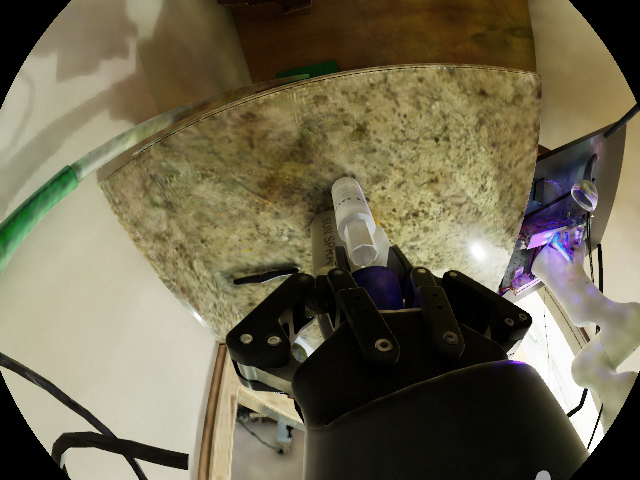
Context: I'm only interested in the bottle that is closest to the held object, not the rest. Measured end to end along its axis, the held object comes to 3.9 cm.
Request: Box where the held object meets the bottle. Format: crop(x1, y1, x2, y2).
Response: crop(290, 200, 430, 340)
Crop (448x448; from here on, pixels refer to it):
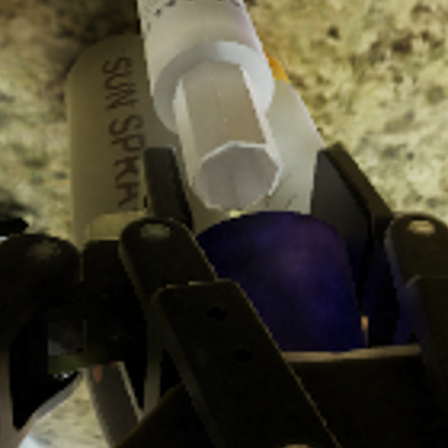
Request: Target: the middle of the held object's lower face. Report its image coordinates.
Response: (260, 265)
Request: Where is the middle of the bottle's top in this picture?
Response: (236, 177)
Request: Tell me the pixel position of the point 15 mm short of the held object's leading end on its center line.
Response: (270, 327)
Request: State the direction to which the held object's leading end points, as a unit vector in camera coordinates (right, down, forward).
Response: [0.02, -0.68, 0.73]
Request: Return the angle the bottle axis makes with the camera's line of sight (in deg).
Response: 43°
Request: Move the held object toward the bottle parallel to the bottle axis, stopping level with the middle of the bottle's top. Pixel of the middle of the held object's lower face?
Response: (230, 148)
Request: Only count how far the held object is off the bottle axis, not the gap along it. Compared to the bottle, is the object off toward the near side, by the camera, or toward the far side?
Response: Toward the near side, 10 mm.
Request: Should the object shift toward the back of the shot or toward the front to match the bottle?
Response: Toward the back
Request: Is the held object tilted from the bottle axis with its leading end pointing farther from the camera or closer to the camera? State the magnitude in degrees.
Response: Closer, 4°
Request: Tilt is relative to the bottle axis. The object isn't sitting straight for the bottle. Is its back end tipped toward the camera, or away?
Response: Away
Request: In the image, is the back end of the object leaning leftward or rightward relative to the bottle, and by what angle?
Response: Leftward, 4°
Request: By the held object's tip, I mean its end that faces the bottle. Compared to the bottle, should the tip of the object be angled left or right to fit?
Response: Left.
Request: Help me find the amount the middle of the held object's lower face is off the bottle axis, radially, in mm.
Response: 10 mm
